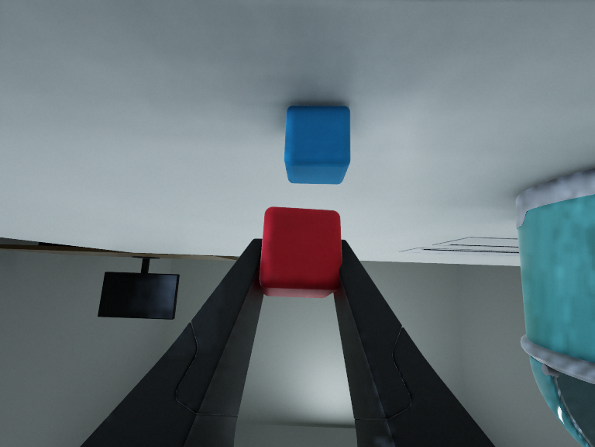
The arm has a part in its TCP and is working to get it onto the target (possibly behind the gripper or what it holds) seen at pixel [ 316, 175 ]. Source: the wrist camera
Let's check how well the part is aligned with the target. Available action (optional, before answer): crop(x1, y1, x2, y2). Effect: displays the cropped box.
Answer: crop(150, 40, 410, 300)
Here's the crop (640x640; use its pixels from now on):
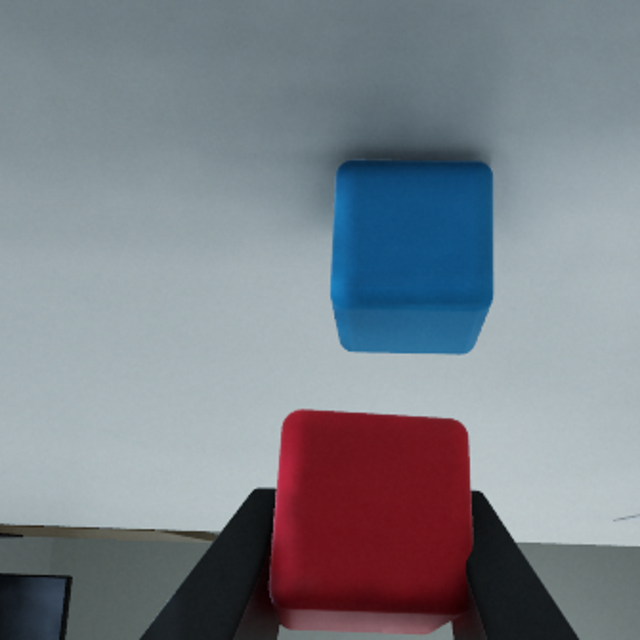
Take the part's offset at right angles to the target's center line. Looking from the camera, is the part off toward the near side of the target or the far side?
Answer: Near side
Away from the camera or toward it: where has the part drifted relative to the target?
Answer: Toward it
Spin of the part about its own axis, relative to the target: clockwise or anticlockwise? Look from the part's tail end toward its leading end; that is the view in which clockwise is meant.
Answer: Clockwise
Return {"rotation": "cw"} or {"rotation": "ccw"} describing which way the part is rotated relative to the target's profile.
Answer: {"rotation": "cw"}
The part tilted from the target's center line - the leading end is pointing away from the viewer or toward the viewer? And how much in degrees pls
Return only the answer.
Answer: Away, 12 degrees
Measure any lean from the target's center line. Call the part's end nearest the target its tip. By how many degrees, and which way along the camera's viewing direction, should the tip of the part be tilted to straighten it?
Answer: 12° toward the camera
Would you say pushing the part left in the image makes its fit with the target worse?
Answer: Yes
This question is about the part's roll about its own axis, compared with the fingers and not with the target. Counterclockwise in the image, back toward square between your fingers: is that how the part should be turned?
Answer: Yes
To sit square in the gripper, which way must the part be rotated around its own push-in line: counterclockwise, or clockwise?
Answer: It must be rotated counterclockwise, by 6 degrees.
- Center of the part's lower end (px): [368, 444]
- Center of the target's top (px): [408, 333]
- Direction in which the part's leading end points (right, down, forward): [0.03, -0.93, 0.38]
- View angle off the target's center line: 69 degrees
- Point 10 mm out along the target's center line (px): [407, 388]
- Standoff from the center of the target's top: 22.9 mm
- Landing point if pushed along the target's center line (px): [373, 301]
